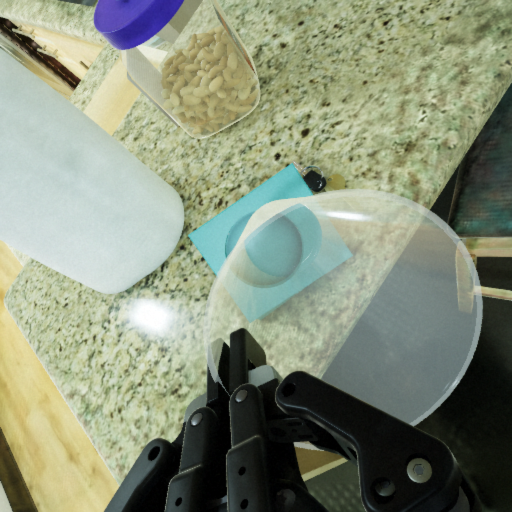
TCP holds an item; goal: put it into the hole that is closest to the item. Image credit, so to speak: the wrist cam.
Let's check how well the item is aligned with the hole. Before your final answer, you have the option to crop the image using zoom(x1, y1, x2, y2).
zoom(200, 170, 450, 420)
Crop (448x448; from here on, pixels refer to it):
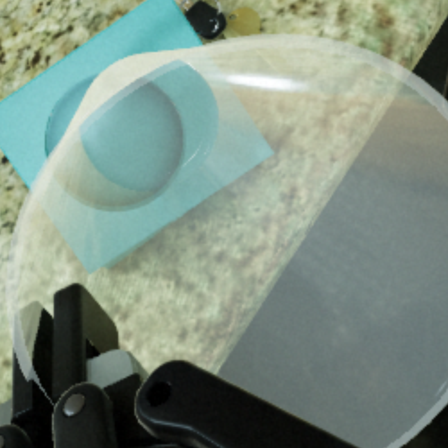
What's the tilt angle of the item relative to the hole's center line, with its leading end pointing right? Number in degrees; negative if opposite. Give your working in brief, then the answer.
Leading end at (148, 122)
50 mm back along its center line: (164, 146)
If it were straight, that would be at (155, 134)
The difference has a component of 9.2 px right
At about 2.42 px/mm, that's 9.2 / 2.42 = 3.8 mm
Its back end leans asin(3.8 / 50) = 4° that way, so its leading end points left
Answer: -4
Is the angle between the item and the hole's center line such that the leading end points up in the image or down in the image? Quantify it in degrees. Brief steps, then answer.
Leading end at (148, 122)
50 mm back along its center line: (164, 146)
If it were straight, that would be at (155, 134)
The difference has a component of 12.1 px down in the image
At about 2.4 px/mm, that's 12.1 / 2.4 = 5.0 mm
Its back end leans asin(5.0 / 50) = 6° that way, so its leading end points up in the image
Answer: Up, 6°
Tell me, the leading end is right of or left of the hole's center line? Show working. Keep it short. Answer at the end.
Leading end at (148, 122), hole at (115, 142)
Gap along the axis ≈ 4.4 mm
Pushed straight in, it lands at (147, 121)
Its miss has a component of 32.3 px right
Scale that way ≈ 2.03 px/mm
Offset = 32.3 / 2.03 = 15.9 mm
Answer: Right
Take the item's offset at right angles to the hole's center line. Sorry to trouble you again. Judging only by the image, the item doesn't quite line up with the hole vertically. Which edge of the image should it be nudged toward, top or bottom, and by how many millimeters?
Bottom, 10.7 mm
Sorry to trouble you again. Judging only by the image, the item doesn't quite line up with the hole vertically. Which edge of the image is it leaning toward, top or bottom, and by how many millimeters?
Top, 10.7 mm
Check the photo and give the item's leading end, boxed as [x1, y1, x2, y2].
[83, 57, 211, 184]
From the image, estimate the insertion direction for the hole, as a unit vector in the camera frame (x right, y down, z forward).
[0.01, -0.14, 0.99]
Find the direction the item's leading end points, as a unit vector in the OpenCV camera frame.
[-0.06, -0.24, 0.97]
